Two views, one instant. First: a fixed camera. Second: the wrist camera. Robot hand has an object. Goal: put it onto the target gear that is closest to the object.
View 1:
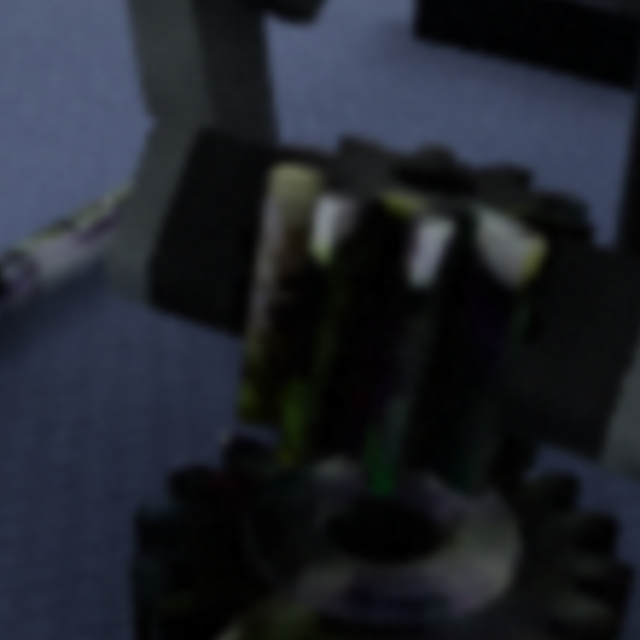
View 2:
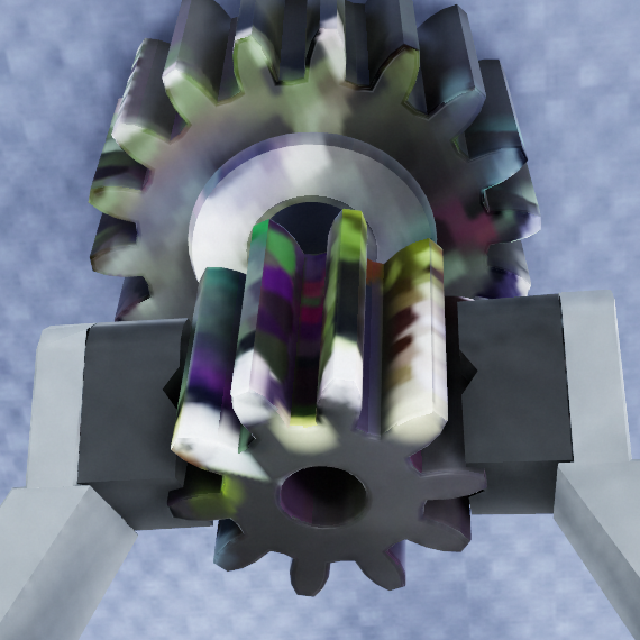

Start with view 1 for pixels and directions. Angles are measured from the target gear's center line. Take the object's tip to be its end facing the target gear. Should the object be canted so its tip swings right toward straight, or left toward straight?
Right

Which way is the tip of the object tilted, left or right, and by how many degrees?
Left, 6 degrees

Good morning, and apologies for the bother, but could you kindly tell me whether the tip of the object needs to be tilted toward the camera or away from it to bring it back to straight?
Away

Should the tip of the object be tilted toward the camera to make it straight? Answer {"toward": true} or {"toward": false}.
{"toward": false}

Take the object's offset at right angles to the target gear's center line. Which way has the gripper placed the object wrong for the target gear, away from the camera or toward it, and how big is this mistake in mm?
Away from the camera, 4.0 mm.

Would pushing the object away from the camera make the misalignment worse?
Yes
